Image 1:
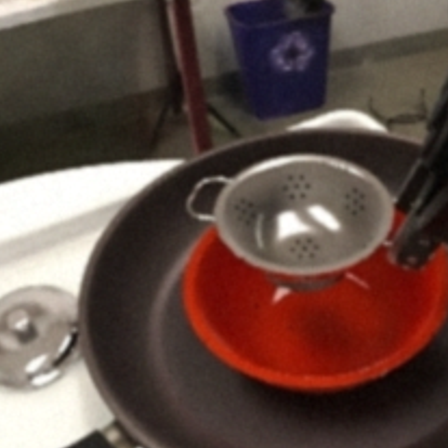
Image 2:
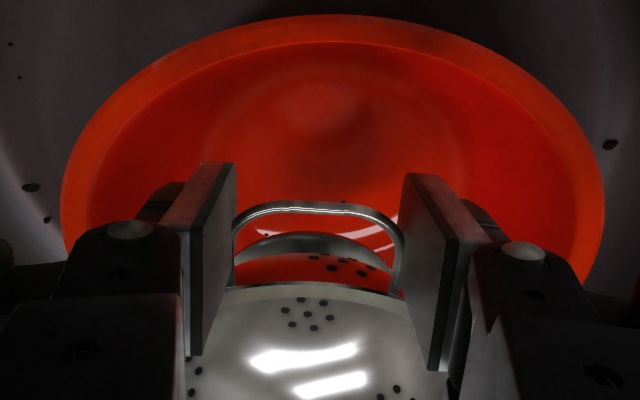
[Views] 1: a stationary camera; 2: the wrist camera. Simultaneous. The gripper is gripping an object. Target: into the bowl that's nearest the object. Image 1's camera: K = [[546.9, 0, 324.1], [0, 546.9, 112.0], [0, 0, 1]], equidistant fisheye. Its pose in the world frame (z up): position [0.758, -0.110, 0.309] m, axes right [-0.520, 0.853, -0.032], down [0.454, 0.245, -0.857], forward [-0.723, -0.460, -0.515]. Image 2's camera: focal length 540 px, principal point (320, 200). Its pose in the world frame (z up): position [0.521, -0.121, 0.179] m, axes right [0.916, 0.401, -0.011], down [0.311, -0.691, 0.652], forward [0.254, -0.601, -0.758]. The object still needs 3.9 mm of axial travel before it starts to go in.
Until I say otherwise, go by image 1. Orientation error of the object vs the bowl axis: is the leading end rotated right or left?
left

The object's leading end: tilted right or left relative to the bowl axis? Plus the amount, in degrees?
left, 2 deg

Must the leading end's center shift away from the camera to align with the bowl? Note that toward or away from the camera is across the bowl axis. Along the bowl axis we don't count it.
no

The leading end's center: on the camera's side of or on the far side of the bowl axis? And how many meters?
far side, 0.009 m

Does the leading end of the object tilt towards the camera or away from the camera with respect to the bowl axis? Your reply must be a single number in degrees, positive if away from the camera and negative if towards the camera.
1

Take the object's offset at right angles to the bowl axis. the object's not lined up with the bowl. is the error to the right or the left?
to the left

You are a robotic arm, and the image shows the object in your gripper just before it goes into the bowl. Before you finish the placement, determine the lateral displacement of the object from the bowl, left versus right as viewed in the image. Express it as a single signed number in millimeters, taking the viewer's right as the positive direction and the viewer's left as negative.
-7 mm
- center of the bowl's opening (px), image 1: (317, 270)
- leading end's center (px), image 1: (304, 256)
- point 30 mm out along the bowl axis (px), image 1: (315, 234)
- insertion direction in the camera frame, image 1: [0.03, 0.86, 0.51]
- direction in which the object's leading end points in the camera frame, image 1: [0.00, 0.85, 0.52]
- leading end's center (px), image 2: (308, 296)
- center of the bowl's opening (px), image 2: (330, 269)
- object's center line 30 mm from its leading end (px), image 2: (305, 380)
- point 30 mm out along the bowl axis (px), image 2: (330, 353)
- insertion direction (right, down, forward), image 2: [0.01, -0.65, 0.76]
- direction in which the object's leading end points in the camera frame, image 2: [0.01, -0.63, 0.78]
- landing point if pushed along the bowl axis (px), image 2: (308, 287)
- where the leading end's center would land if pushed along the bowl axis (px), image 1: (305, 260)

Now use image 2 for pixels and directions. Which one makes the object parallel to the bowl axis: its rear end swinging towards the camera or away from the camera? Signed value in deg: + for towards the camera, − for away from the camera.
-2

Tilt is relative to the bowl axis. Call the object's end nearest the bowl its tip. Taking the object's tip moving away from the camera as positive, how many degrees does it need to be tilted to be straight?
-2°
